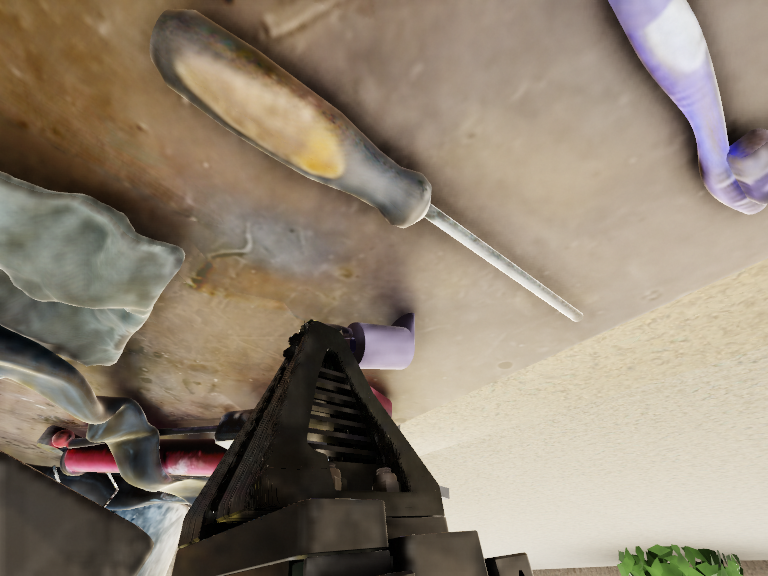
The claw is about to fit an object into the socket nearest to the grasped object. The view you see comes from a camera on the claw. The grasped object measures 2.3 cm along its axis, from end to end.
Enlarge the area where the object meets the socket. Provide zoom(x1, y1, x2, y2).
zoom(310, 270, 410, 370)
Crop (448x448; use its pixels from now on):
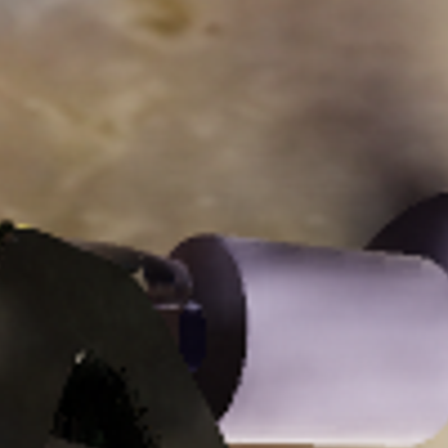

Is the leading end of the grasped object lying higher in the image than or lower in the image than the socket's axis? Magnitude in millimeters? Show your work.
Leading end at [185, 284], socket at [192, 336]
Gap along the axis ≈ 0.6 mm
Pushed straight in, it lands at [189, 284]
Its miss has a component of 51.0 px toward the top of the picture
Scale that way ≈ 9.47 px/mm
Offset = 51.0 / 9.47 = 5.4 mm
Final answer: Higher, 5.4 mm

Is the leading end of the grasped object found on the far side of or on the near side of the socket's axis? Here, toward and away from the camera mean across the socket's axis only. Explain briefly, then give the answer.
Leading end at [185, 284], socket at [192, 336]
Gap along the axis ≈ 0.6 mm
Pushed straight in, it lands at [189, 284]
Its miss has a component of 7.1 px to the far side
Scale that way ≈ 4.87 px/mm
Offset = 7.1 / 4.87 = 1.5 mm
Final answer: Far side

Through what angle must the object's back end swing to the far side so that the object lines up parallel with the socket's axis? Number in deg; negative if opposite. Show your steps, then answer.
If it were straight, the object would be seen about 59° from end-on
It's seen about 51° from end-on
Its back end leans 59 - 51 = 8° to the near side, so its leading end points to the far side
Final answer: 8
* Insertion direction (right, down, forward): [0.80, 0.15, 0.58]
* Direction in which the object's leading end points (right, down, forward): [0.71, 0.16, 0.69]
